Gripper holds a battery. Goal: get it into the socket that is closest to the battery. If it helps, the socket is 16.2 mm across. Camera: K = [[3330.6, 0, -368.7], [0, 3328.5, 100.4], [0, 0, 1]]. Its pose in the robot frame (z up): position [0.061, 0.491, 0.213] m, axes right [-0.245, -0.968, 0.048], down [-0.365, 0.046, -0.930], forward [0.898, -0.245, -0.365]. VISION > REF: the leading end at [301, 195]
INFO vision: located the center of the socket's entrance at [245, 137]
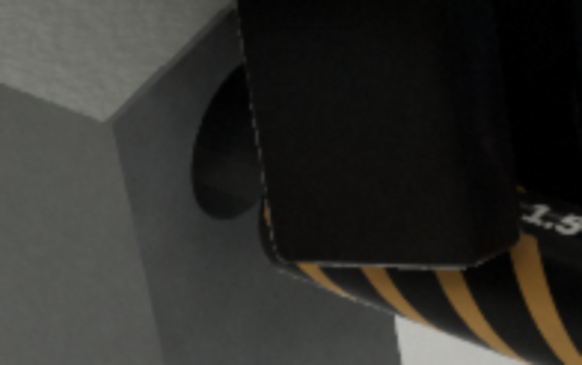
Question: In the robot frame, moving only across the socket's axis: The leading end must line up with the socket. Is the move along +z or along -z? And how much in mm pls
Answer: 3 mm +z
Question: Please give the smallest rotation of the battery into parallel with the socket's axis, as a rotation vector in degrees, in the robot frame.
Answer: [0, -1, -1]
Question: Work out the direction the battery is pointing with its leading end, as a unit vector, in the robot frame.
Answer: [0.86, 0.50, -0.02]
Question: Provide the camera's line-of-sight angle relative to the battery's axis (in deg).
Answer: 60
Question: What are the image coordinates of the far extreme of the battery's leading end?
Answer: [338, 209]
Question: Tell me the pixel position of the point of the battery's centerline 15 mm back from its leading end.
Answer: [443, 246]
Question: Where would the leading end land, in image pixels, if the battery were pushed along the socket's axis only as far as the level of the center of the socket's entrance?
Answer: [232, 169]
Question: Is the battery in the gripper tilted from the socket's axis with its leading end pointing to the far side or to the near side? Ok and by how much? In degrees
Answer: 0°
